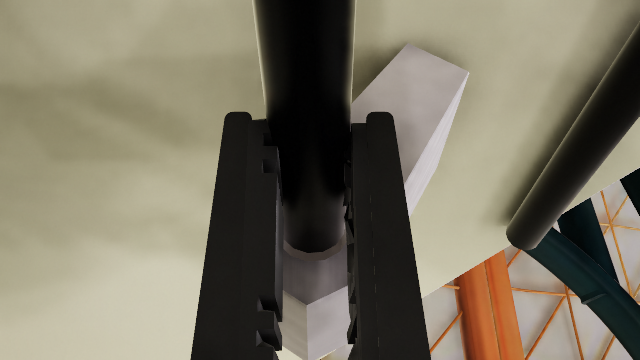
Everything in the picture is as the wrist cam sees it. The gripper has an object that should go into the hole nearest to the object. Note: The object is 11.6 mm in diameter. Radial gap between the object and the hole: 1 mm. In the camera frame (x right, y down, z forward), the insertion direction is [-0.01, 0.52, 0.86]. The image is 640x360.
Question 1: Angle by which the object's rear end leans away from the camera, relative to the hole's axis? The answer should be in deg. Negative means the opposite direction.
6

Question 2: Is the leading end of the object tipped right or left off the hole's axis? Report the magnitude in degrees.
Right, 1°

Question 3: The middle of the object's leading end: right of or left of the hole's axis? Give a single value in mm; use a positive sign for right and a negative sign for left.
0.0
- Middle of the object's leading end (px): (312, 224)
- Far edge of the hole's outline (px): (312, 192)
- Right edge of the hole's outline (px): (350, 225)
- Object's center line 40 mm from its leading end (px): (306, 45)
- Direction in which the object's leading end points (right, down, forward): [0.01, 0.60, 0.80]
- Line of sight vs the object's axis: 32°
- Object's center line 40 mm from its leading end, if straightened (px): (312, 68)
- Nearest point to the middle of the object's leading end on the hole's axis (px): (312, 223)
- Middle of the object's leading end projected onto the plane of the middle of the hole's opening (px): (312, 226)
